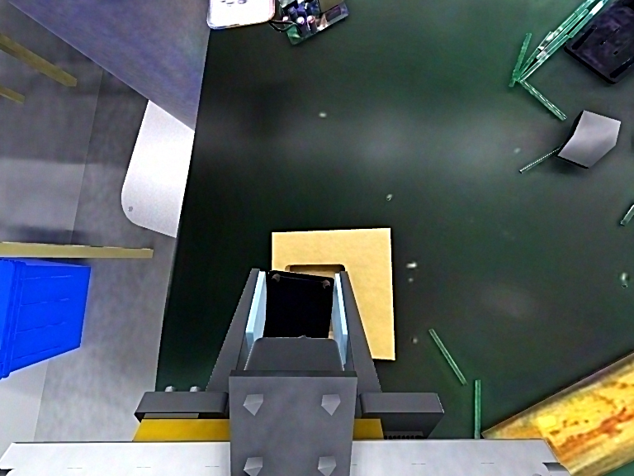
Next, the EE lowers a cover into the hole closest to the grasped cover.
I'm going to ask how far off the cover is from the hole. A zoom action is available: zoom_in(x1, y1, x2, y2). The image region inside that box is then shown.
zoom_in(230, 240, 390, 400)
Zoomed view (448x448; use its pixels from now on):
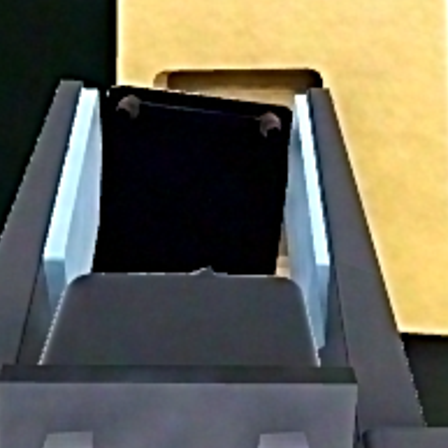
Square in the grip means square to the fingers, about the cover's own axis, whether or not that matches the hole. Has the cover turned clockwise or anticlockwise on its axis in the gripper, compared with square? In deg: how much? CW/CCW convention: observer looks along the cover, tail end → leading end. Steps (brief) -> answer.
Across its leading end, its midline runs from (92, 186) to (283, 211)
Square in the fingers, that would run from (91, 196) to (284, 201)
So it's rolled about 6° clockwise
Answer: Clockwise, 6°
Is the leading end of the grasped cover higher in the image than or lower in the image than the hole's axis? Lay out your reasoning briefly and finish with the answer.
Leading end at (188, 198), hole at (236, 166)
Gap along the axis ≈ 26.1 mm
Pushed straight in, it lands at (220, 178)
Its miss has a component of 12.6 px toward the bottom of the picture
Scale that way ≈ 4.2 px/mm
Offset = 12.6 / 4.2 = 3.0 mm
Answer: Lower
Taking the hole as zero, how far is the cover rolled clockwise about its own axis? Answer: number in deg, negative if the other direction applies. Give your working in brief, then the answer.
Across its leading end, its midline runs from (92, 186) to (283, 211)
Matched to the hole, that would run from (91, 201) to (284, 196)
So it's rolled about 9° clockwise
Answer: 9
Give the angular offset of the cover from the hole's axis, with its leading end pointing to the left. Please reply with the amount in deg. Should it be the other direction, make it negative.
15
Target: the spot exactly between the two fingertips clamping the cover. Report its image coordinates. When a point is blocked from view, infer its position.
(194, 142)
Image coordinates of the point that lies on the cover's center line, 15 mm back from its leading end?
(185, 219)
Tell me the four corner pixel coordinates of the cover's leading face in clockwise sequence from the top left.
(107, 80), (298, 106), (269, 316), (77, 292)
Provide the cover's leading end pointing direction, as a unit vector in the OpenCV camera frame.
[-0.04, 0.02, 1.00]
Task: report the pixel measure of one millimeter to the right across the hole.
4.0
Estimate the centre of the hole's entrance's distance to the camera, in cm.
18.3 cm
